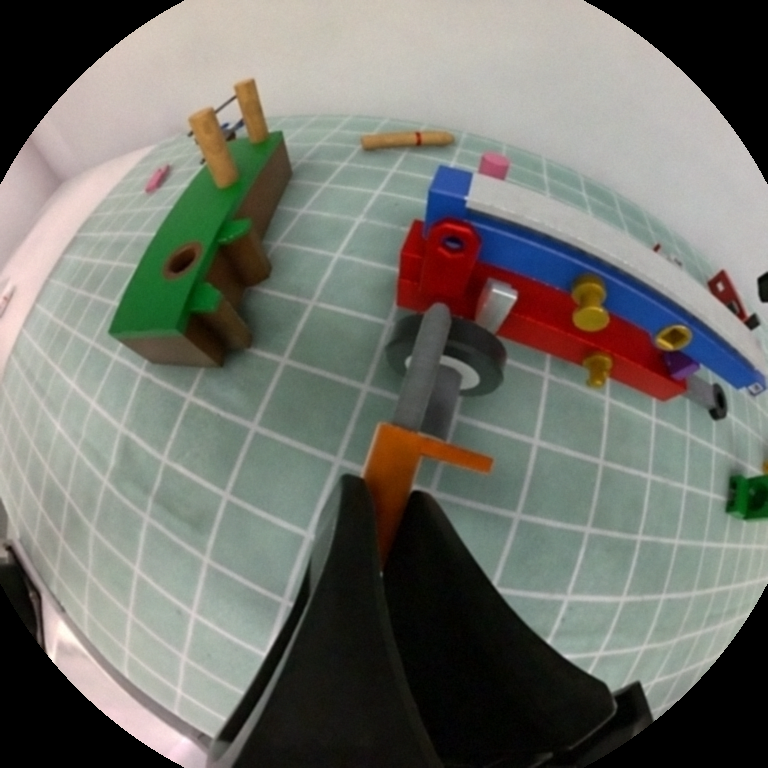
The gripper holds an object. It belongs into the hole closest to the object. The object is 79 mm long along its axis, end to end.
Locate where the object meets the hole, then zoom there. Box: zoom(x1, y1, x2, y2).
zoom(330, 140, 560, 370)
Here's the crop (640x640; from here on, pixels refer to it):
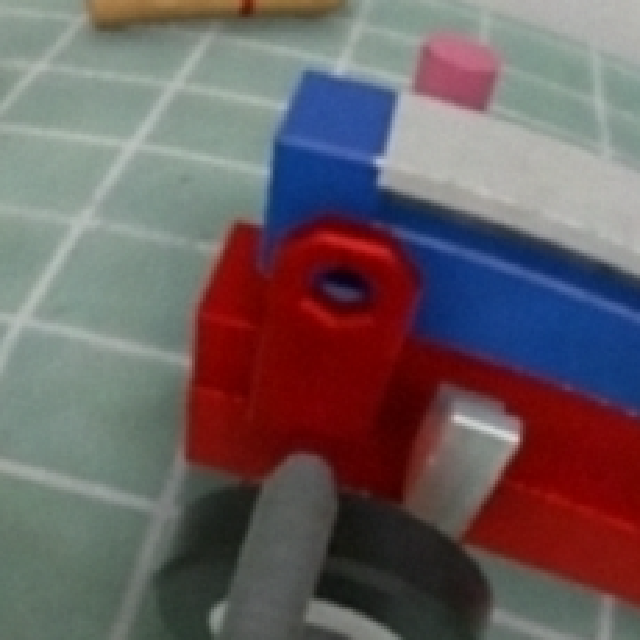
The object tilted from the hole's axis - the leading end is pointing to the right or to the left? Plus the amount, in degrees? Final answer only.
1 deg right
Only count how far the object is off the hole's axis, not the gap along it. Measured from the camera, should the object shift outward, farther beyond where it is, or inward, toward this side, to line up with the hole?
Outward
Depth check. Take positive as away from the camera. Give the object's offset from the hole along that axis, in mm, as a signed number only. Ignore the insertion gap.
-3
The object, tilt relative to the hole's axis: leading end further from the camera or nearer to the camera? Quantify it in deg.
9 deg nearer
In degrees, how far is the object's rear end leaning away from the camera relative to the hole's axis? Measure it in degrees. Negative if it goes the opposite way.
9
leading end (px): (309, 463)
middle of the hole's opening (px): (340, 297)
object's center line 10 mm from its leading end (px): (285, 547)
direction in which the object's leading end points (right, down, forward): [0.31, -0.94, 0.16]
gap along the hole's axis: 29 mm
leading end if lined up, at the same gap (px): (292, 473)
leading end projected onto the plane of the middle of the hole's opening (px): (355, 286)
